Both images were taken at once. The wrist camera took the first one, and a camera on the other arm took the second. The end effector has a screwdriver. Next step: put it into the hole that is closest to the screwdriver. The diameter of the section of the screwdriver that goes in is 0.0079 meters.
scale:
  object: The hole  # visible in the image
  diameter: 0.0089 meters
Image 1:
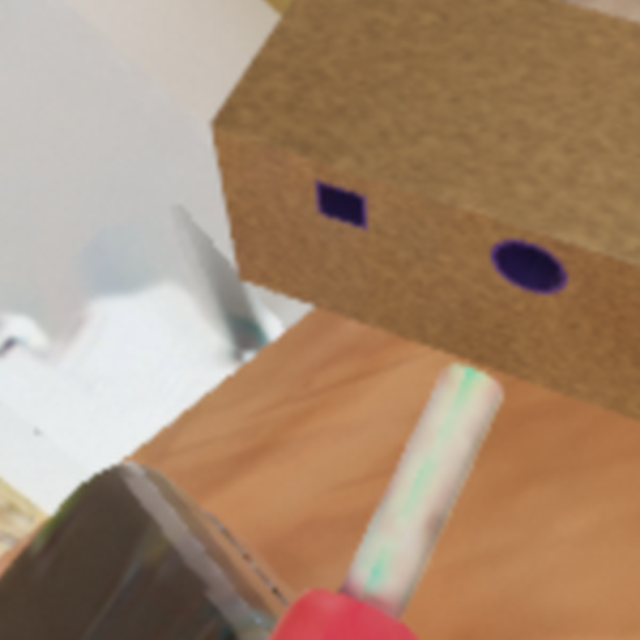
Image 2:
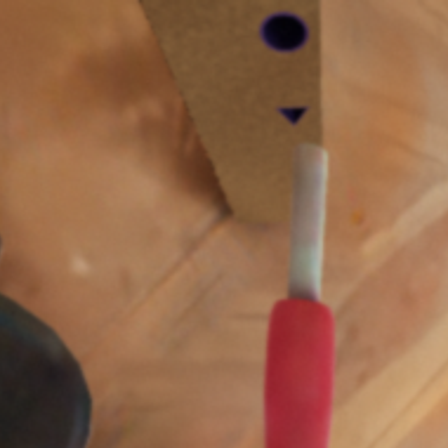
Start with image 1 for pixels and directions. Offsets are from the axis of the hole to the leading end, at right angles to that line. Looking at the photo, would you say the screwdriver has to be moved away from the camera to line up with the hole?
Yes
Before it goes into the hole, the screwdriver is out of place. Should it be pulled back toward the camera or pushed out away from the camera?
Pushed out
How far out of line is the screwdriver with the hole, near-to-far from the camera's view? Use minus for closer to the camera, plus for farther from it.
-4 mm
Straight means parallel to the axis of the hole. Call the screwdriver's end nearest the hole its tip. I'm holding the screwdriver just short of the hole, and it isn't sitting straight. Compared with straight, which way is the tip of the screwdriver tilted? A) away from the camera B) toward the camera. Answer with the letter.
B
